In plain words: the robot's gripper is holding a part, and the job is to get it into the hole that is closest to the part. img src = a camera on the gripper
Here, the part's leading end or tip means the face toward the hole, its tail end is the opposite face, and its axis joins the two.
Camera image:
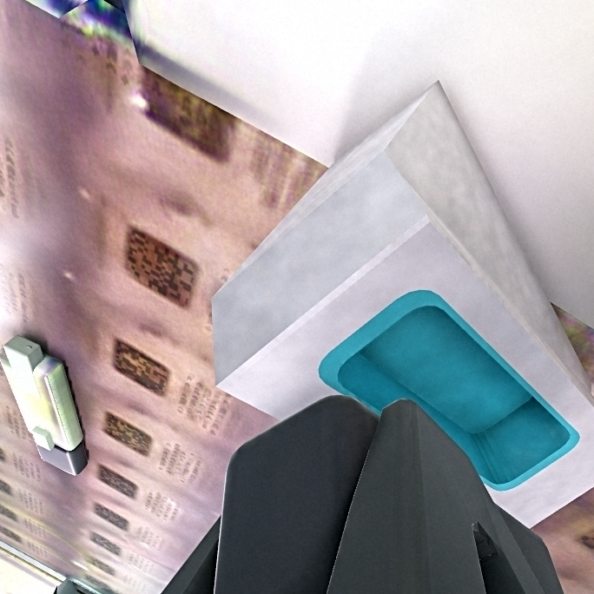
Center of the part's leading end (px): [412, 494]
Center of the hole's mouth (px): [472, 412]
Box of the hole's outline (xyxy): [326, 296, 576, 488]
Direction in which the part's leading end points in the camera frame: [-0.14, -0.63, 0.76]
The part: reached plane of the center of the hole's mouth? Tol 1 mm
No
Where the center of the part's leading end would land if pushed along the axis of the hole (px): [383, 413]
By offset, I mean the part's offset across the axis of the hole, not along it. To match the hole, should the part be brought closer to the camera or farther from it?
Farther
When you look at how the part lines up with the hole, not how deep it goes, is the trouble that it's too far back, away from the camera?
No
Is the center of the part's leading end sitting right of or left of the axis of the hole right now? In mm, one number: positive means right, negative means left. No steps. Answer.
-14
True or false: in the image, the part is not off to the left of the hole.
False
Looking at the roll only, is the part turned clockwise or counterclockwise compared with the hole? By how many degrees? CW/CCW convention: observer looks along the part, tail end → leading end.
Clockwise, 2 degrees
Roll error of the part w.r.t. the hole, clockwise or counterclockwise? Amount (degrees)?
Clockwise, 2 degrees
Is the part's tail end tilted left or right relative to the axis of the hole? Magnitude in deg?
Left, 9 degrees
